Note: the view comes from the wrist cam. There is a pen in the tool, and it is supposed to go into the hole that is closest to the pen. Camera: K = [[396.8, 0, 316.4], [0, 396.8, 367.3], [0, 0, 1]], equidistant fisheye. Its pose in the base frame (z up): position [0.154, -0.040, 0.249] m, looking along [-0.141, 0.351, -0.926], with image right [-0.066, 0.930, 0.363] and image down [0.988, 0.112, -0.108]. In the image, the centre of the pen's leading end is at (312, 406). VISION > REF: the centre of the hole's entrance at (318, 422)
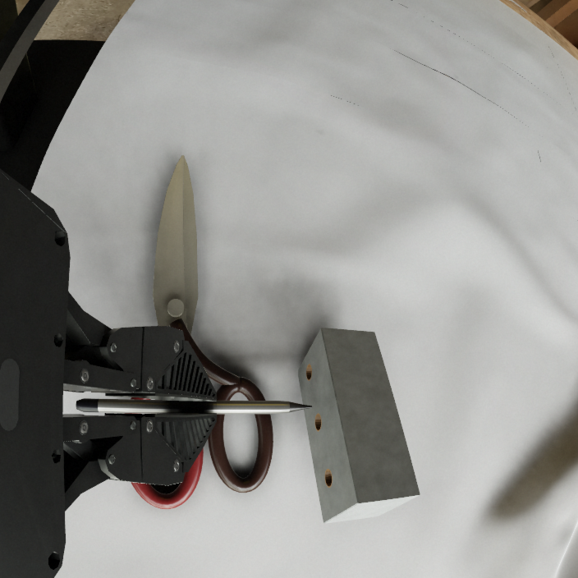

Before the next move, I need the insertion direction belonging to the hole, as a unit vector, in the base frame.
[-0.08, 1.00, 0.00]

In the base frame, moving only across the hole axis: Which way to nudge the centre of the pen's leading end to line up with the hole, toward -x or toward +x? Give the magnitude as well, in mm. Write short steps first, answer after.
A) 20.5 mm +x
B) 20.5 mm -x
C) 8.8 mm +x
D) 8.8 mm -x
Move toward the bottom of the picture ≈ 8.8 mm, along [1.00, 0.08, 0.00]
Move further from the camera ≈ -4.3 mm, along [0.00, 0.00, -1.00]
x: 8.8 × 1.0 + -4.3 × 0.0 = 8.8 mm
So: C

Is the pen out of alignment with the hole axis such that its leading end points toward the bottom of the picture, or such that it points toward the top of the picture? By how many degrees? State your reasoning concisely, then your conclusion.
Leading end at (312, 406)
50 mm back along its center line: (224, 407)
If it were straight, that would be at (224, 406)
The difference has a component of 1.0 px toward the bottom of the picture
At about 1.86 px/mm, that's 1.0 / 1.86 = 0.5 mm
Its tail end leans asin(0.5 / 50) = 1° that way, so its leading end points toward the top of the picture
So: 1 degree up

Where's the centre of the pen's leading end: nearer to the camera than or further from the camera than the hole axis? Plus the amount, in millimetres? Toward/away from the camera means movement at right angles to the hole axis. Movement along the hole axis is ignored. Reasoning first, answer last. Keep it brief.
Leading end at (312, 406), hole at (318, 422)
Gap along the axis ≈ 1.8 mm
Pushed straight in, it lands at (315, 406)
Its miss has a component of 2.8 px further from the camera
Scale that way ≈ 0.64 px/mm
Offset = 2.8 / 0.64 = 4.4 mm
So: 4.4 mm further

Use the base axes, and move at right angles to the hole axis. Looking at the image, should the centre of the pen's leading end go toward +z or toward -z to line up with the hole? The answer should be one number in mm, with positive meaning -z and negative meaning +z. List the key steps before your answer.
Move toward the bottom of the picture ≈ 8.8 mm, along [1.00, 0.08, 0.00]
Move further from the camera ≈ -4.3 mm, along [0.00, 0.00, -1.00]
z: 8.8 × 0.0 + -4.3 × -1.0 = 4.3 mm
So: -4.3

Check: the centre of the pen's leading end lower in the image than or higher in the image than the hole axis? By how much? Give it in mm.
8.8 mm higher

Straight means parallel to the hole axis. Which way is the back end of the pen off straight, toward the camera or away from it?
Away from the camera, by 3°.

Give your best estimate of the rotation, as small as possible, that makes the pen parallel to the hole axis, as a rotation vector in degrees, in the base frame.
[-3, 0, -1]
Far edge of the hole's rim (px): (315, 422)
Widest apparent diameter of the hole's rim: 16 px
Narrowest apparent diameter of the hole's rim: 6 px
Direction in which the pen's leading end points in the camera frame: [0.95, 0.02, 0.31]
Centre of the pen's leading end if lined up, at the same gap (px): (315, 422)
